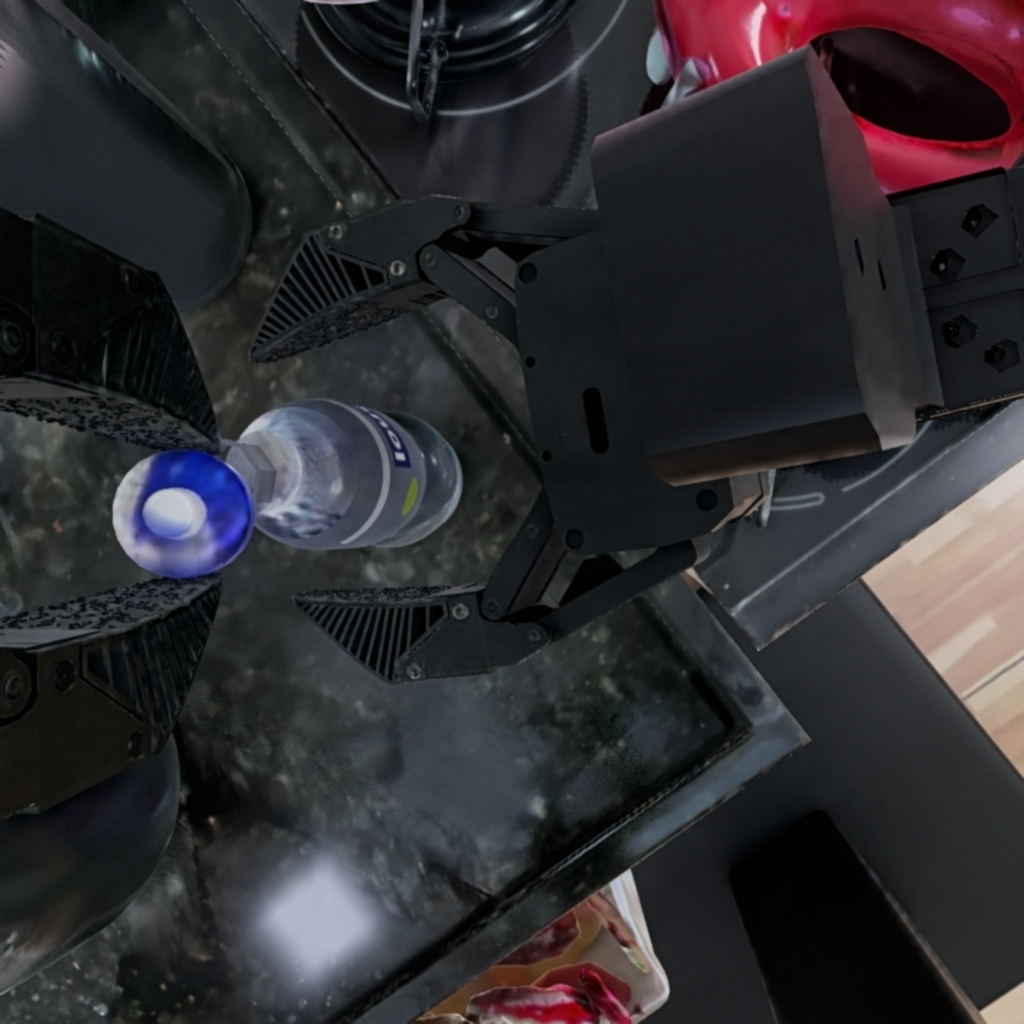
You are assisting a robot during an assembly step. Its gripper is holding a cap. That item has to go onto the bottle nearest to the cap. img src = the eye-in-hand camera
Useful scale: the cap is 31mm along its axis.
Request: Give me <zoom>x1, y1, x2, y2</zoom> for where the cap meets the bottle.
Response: <zoom>0, 280, 410, 690</zoom>
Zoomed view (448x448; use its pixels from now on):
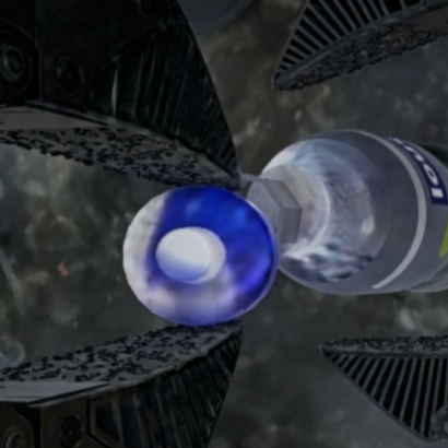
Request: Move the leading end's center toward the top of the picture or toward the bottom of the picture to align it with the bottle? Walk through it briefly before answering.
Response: Leading end at (210, 255), bottle at (240, 218)
Gap along the axis ≈ 32.7 mm
Pushed straight on, it lands at (271, 252)
Its miss has a component of 34.8 px toward the bottom of the picture
Scale that way ≈ 3.83 px/mm
Offset = 34.8 / 3.83 = 9.1 mm
Answer: up
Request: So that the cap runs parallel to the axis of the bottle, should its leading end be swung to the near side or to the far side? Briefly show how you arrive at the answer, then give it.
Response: If it were straight, the cap would be seen about 27° from end-on
It's seen about 9° from end-on
Its tail end leans 27 - 9 = 18° to the near side, so its leading end points to the far side
Answer: near side
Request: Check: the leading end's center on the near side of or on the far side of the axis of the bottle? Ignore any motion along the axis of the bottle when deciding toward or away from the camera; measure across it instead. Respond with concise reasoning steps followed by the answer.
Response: Leading end at (210, 255), bottle at (240, 218)
Gap along the axis ≈ 32.7 mm
Pushed straight on, it lands at (271, 252)
Its miss has a component of 29.8 px to the near side
Scale that way ≈ 3.67 px/mm
Offset = 29.8 / 3.67 = 8.1 mm
Answer: near side
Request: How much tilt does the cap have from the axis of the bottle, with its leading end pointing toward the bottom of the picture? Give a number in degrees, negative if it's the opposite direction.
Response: 2
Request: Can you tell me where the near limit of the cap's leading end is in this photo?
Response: (279, 255)
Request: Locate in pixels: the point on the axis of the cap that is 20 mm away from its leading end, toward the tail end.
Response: (194, 255)
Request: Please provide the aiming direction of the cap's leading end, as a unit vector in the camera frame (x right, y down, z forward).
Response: [-0.21, 0.01, 0.98]
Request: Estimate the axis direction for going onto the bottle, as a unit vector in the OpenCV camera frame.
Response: [0.10, -0.02, 0.99]
